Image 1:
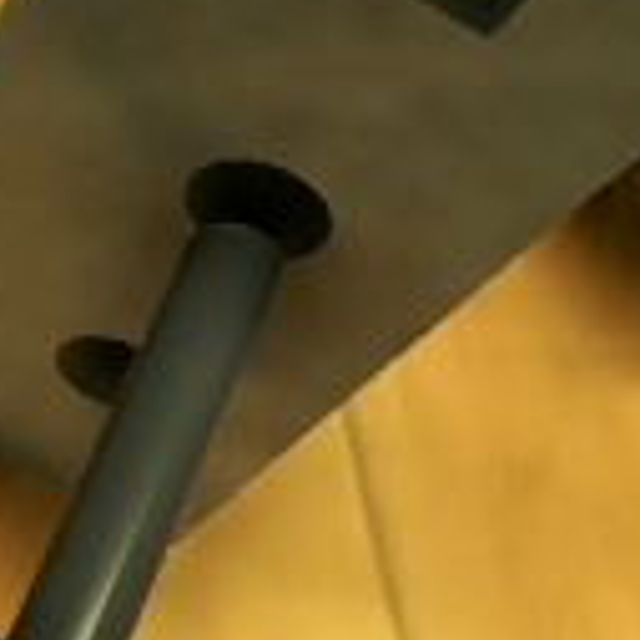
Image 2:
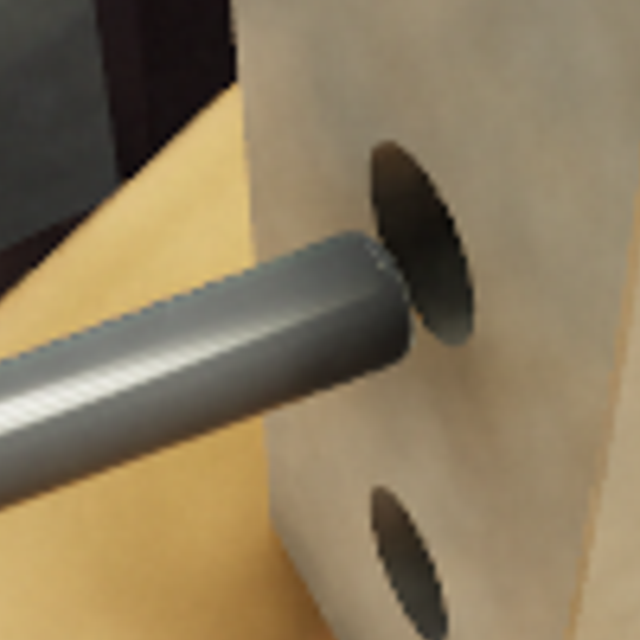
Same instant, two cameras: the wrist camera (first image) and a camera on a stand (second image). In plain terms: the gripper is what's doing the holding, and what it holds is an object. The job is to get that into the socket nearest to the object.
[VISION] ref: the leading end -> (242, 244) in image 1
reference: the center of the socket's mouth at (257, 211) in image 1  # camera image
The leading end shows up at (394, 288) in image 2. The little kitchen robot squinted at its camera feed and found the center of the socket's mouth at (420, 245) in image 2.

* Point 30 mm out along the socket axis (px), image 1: (186, 432)
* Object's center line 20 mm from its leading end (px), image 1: (181, 387)
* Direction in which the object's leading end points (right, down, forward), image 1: [0.34, -0.80, 0.49]
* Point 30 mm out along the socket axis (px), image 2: (63, 380)
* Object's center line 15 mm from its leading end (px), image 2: (218, 355)
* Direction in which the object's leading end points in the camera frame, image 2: [0.94, -0.35, -0.03]
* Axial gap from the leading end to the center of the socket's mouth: 2.5 mm
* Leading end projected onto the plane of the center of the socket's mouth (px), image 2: (422, 278)
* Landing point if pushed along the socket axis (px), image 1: (248, 227)
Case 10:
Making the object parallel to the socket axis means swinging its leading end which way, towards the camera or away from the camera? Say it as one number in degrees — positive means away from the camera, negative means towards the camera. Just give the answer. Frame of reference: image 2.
+5
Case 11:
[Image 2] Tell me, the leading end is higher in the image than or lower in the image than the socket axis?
Lower
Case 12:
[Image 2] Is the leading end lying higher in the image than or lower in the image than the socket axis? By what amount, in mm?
2.5 mm lower
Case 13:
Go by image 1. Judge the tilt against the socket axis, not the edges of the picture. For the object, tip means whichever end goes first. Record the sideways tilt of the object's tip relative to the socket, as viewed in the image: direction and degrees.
Right, 5°
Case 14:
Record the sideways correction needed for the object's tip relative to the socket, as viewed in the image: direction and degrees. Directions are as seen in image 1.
Left, 5°
